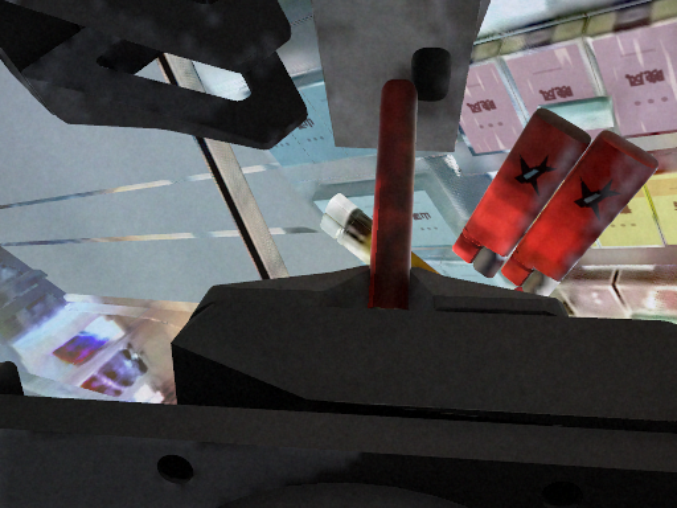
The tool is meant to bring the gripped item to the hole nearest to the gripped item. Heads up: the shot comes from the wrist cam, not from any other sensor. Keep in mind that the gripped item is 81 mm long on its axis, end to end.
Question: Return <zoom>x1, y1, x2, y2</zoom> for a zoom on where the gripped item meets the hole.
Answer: <zoom>180, 0, 590, 410</zoom>
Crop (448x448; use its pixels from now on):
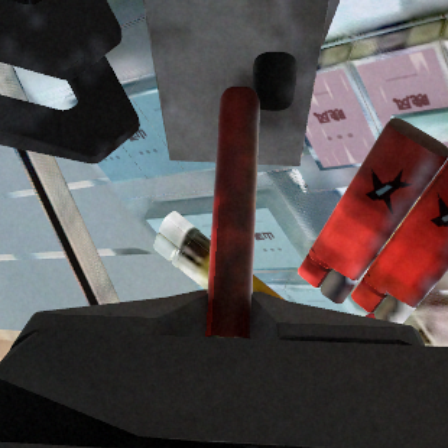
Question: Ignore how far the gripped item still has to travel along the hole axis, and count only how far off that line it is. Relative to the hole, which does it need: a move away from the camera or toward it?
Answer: toward
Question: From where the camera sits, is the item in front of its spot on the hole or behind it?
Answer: behind
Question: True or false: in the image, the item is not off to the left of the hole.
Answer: False
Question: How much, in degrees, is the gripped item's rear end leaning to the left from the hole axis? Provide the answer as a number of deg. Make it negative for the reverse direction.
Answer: -1
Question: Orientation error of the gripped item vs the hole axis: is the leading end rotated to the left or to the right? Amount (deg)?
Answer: left, 1 degree
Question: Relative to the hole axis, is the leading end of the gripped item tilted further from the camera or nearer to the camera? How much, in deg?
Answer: nearer, 1 degree
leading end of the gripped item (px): (240, 110)
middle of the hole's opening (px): (273, 83)
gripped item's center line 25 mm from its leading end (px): (235, 195)
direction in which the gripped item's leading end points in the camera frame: [0.08, -0.94, 0.34]
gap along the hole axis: 4.4 mm
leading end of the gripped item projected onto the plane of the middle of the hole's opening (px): (241, 96)
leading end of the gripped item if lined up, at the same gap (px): (273, 97)
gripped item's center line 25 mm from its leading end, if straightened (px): (233, 194)
